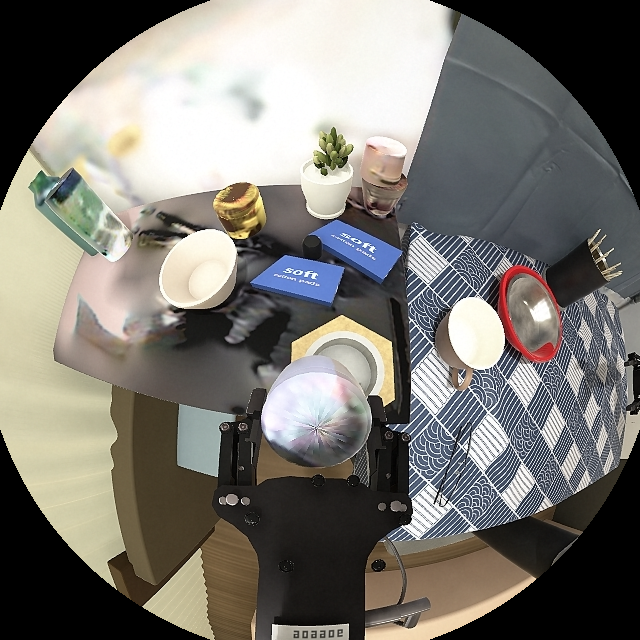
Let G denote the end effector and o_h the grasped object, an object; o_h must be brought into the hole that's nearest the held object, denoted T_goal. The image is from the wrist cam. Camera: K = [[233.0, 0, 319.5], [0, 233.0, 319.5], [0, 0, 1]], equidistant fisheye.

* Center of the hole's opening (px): [343, 371]
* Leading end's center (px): [315, 395]
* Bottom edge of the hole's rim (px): [343, 406]
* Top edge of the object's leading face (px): [316, 355]
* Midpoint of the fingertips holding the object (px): [316, 400]
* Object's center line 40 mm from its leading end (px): [316, 419]
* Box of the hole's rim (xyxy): [308, 338, 377, 406]
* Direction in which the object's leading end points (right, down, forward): [-0.02, -0.03, 1.00]

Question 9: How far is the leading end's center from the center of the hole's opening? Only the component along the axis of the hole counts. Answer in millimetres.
Hard to tell when looking along the axis: about 25 to 47 mm. A look from the side would help.
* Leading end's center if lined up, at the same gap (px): [348, 367]
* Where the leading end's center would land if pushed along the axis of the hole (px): [316, 395]

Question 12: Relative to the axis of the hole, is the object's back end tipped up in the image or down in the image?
Down

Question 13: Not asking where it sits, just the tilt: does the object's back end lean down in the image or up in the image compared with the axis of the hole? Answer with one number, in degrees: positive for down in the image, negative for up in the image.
20

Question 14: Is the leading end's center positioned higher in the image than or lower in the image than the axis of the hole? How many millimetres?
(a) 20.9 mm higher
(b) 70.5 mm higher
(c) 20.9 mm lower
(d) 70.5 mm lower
c
